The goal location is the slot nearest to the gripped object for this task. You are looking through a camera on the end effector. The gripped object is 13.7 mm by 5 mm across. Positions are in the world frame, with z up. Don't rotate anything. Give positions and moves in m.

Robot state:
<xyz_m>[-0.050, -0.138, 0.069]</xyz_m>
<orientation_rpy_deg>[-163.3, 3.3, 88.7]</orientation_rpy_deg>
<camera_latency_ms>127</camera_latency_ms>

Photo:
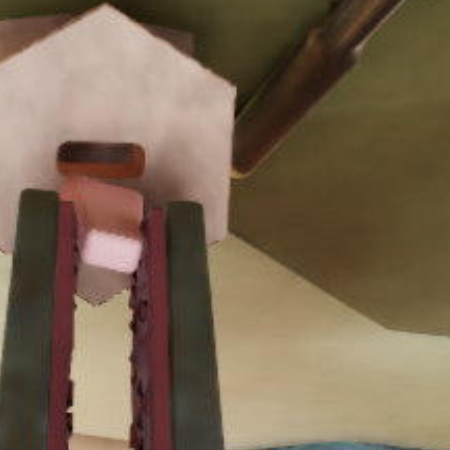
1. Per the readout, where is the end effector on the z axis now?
0.069 m

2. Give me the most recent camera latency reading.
127 ms
